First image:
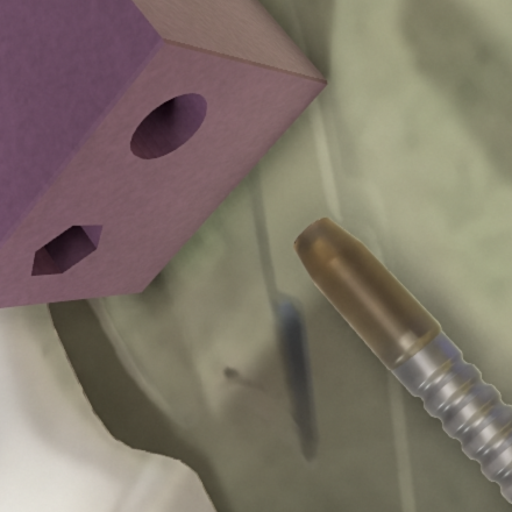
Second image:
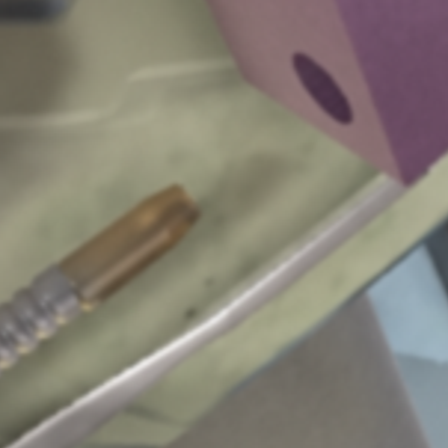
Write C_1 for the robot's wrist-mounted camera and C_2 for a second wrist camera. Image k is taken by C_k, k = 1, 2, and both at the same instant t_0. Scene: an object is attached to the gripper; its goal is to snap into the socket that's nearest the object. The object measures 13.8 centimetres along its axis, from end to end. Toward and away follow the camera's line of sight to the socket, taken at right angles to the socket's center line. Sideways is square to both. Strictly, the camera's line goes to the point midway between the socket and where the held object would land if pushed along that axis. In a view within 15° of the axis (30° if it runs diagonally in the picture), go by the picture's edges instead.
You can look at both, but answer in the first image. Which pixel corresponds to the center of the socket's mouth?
[170, 127]
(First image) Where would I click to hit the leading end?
[309, 231]
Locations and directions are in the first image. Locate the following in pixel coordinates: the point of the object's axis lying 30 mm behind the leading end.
[474, 414]
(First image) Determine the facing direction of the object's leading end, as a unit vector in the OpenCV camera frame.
[-0.65, -0.71, 0.27]
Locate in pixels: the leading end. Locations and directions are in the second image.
[190, 197]
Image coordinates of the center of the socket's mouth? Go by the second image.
[321, 88]
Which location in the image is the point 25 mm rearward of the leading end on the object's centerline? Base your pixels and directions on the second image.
[44, 311]
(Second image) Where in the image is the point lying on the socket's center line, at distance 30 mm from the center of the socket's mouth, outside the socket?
[148, 227]
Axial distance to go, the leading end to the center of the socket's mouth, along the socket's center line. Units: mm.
22.3 mm
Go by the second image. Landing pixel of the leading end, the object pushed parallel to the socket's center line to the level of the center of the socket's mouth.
[312, 99]
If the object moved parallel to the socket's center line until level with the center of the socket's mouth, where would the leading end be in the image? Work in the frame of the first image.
[209, 106]
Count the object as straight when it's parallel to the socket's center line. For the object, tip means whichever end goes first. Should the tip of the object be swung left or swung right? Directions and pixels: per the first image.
It should be swung right.
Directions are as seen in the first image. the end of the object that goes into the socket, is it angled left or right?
left
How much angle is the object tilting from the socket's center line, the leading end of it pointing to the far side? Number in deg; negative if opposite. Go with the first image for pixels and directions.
-1
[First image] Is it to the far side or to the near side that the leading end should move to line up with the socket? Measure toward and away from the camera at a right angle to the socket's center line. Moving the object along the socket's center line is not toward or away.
near side
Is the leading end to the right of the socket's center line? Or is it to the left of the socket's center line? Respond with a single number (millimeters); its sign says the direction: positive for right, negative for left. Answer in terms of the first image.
5.8
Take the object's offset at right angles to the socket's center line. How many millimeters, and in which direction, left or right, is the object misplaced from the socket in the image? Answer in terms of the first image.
5.8 mm, right
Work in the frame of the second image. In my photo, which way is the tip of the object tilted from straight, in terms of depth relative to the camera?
Toward the camera
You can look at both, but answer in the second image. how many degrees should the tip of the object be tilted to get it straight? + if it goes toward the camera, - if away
-4°
